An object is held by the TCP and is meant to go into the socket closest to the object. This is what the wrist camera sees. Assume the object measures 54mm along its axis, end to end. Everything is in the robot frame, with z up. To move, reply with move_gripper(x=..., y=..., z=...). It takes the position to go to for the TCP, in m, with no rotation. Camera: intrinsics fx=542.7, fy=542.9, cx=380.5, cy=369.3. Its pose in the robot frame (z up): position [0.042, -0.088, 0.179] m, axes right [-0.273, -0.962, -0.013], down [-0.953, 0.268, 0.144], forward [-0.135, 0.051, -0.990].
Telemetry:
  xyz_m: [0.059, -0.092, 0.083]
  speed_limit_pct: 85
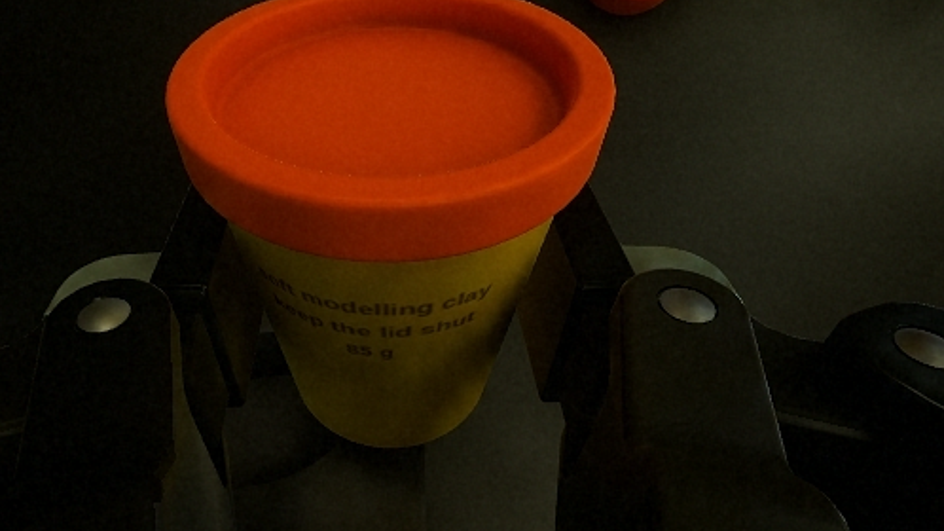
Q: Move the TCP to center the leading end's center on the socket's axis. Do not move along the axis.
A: move_gripper(x=0.066, y=-0.065, z=0.083)
